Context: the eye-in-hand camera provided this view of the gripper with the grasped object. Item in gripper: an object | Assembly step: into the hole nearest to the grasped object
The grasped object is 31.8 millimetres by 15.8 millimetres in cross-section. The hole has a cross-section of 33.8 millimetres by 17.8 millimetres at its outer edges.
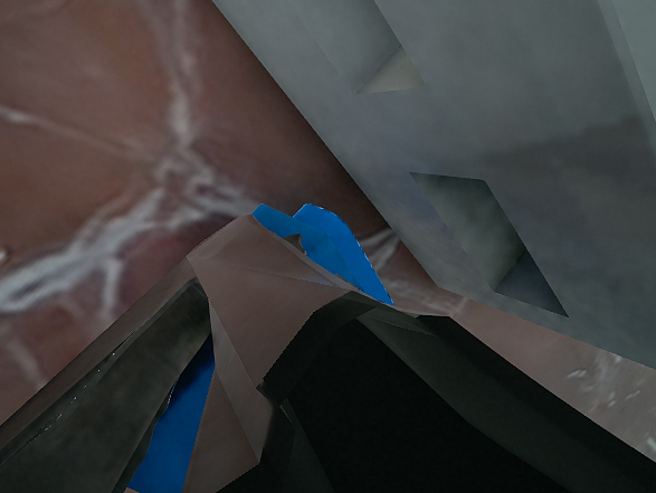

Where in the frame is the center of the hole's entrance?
(489, 245)
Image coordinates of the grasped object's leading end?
(353, 259)
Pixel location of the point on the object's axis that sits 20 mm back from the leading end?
(273, 352)
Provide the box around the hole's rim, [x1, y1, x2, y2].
[408, 171, 569, 318]
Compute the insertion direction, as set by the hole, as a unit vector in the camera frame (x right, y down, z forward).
[0.64, -0.73, 0.23]
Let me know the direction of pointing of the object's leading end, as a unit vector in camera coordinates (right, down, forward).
[0.63, -0.71, 0.31]
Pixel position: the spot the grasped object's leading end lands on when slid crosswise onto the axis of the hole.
(428, 323)
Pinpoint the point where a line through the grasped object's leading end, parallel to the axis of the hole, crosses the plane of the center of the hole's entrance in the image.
(417, 185)
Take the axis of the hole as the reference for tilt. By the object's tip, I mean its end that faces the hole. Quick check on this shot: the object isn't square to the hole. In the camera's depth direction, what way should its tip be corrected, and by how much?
Toward the camera, 4°
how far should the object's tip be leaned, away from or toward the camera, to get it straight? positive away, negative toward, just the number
-4°
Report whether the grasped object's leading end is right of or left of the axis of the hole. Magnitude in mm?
Left, 16.3 mm
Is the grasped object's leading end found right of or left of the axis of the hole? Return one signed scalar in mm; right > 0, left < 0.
-16.3
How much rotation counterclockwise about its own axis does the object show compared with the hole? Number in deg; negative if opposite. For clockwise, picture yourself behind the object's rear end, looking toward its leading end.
-15
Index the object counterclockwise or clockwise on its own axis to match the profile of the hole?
Counterclockwise
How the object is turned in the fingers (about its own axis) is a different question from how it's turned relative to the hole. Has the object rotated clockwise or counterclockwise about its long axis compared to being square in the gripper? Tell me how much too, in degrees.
Clockwise, 14°
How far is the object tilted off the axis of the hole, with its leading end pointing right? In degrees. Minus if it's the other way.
0
